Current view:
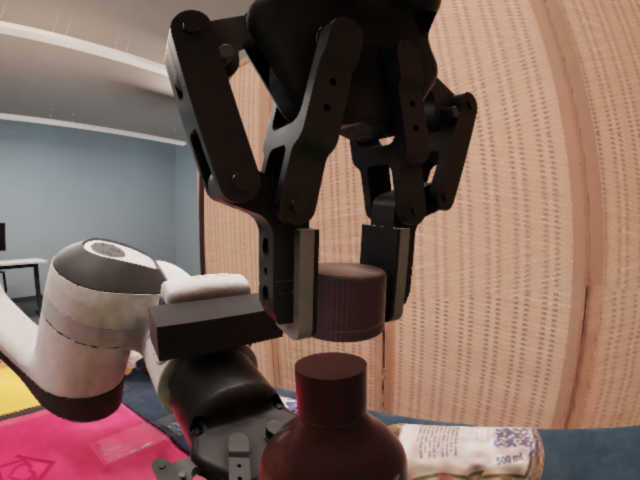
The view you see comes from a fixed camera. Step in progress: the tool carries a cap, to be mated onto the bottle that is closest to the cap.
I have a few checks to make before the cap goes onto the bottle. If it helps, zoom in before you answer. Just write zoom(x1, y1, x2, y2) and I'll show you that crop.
zoom(220, 220, 420, 420)
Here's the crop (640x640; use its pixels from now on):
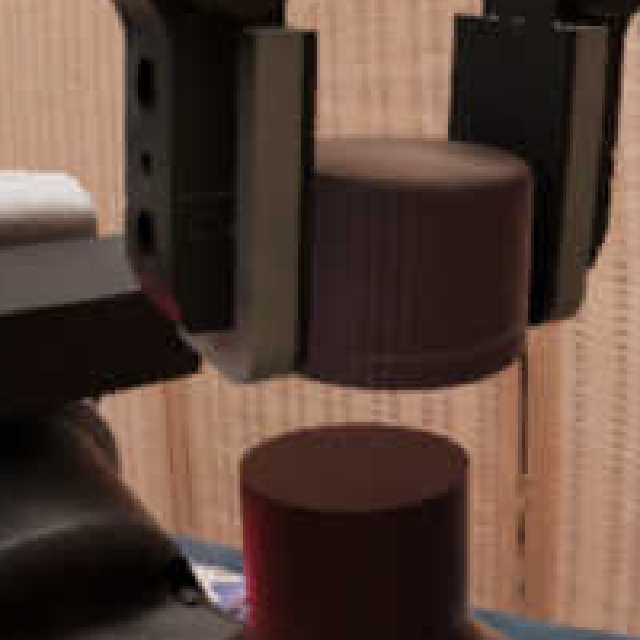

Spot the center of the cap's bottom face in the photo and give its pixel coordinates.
[387, 343]

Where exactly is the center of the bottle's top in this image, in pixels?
[354, 462]

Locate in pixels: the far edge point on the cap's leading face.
[384, 300]

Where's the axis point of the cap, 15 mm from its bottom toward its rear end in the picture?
[392, 222]

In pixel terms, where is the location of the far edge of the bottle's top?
[355, 421]

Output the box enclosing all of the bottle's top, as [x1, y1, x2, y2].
[238, 421, 471, 511]

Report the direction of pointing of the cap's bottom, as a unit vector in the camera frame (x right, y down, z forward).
[-0.02, 0.99, 0.10]

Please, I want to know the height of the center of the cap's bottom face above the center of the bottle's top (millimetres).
14 mm

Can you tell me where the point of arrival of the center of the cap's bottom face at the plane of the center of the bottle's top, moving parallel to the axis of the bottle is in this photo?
[388, 451]

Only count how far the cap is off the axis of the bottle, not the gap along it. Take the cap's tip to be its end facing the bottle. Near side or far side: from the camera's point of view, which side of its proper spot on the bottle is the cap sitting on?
Far side

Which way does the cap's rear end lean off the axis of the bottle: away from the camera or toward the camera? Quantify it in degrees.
toward, 4.0 degrees

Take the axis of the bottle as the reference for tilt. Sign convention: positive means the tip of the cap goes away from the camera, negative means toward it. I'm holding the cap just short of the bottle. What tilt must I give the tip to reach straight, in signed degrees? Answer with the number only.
-4.0

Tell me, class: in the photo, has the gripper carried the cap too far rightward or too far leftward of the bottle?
It has carried it too far rightward.

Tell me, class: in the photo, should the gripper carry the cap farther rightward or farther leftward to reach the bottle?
It should carry it farther leftward.

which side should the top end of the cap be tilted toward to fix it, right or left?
left

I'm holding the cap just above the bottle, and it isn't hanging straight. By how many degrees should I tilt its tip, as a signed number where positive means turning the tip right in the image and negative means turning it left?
3.1°
